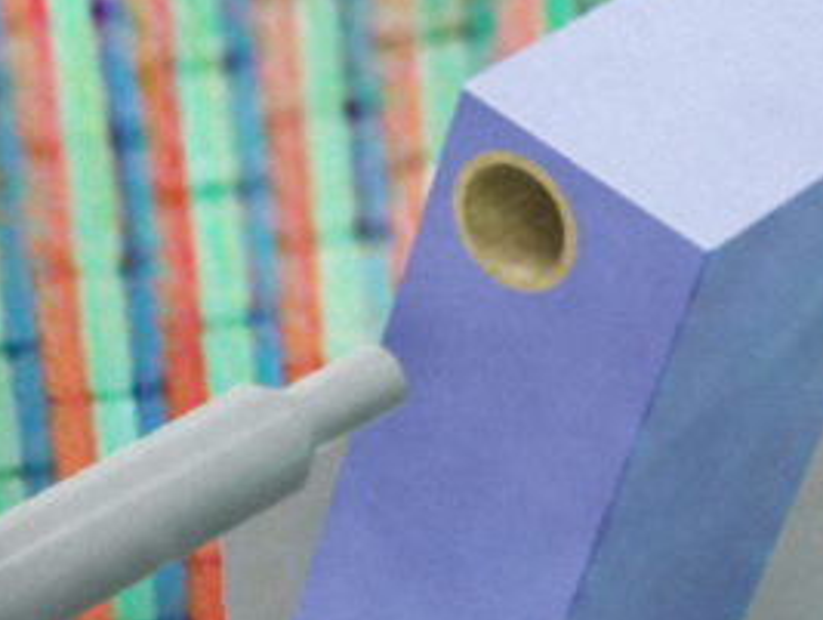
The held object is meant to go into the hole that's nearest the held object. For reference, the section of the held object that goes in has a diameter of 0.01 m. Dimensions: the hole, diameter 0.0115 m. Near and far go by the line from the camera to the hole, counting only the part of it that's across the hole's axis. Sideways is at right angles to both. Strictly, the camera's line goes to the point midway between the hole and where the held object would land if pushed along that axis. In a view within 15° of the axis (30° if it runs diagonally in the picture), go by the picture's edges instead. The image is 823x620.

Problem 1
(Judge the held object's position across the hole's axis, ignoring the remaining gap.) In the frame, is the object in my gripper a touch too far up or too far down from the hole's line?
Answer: down

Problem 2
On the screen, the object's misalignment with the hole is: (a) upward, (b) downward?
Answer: (b) downward

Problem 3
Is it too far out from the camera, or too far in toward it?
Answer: Too far in toward the camera, 8.4 mm.

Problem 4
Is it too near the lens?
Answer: Yes

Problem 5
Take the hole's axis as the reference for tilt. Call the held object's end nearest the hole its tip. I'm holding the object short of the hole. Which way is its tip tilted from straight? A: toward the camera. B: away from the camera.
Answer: A
